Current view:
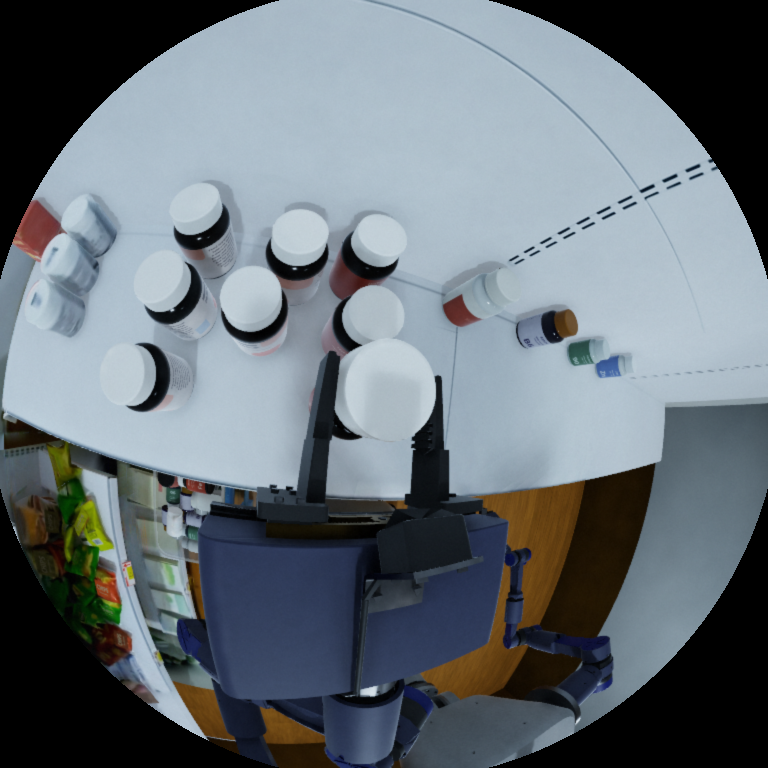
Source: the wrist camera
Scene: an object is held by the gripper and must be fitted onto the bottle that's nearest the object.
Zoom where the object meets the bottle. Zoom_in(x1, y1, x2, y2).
zoom_in(260, 290, 430, 460)
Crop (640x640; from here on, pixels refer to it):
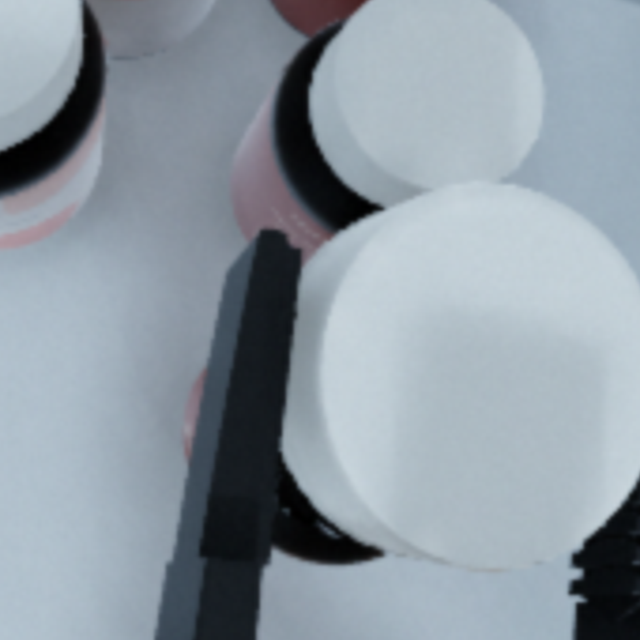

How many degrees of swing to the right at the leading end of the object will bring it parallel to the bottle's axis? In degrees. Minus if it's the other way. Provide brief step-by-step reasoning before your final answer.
Leading end at (440, 380)
10 mm back along its center line: (473, 378)
If it were straight, that would be at (466, 377)
The difference has a component of 6.6 px to the right
At about 7.46 px/mm, that's 6.6 / 7.46 = 0.9 mm
Its back end leans asin(0.9 / 10) = 5° that way, so its leading end points to the left
Answer: 5

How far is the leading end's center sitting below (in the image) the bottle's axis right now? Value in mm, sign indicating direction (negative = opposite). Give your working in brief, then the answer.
Leading end at (440, 380), bottle at (378, 437)
Gap along the axis ≈ 63.7 mm
Pushed straight on, it lands at (331, 393)
Its miss has a component of 44.2 px toward the top of the picture
Scale that way ≈ 5.15 px/mm
Offset = 44.2 / 5.15 = 8.6 mm
Answer: -8.6

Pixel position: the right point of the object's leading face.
(591, 383)

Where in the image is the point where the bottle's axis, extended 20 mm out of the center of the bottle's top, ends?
(409, 439)

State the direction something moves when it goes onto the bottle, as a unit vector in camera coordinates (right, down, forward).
[-0.35, 0.06, 0.93]

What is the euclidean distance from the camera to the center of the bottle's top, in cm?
20.2 cm
